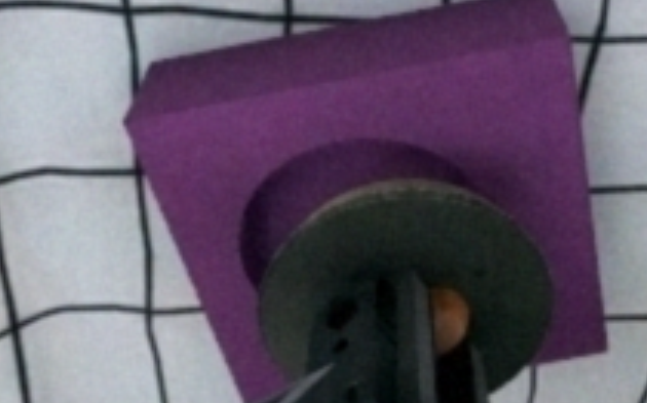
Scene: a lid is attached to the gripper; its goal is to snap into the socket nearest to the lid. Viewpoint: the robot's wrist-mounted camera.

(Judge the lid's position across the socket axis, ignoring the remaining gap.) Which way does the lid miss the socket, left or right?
right
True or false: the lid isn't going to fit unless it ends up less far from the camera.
False
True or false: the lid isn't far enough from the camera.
True
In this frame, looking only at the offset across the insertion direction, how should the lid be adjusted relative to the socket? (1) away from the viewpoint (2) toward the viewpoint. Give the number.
1
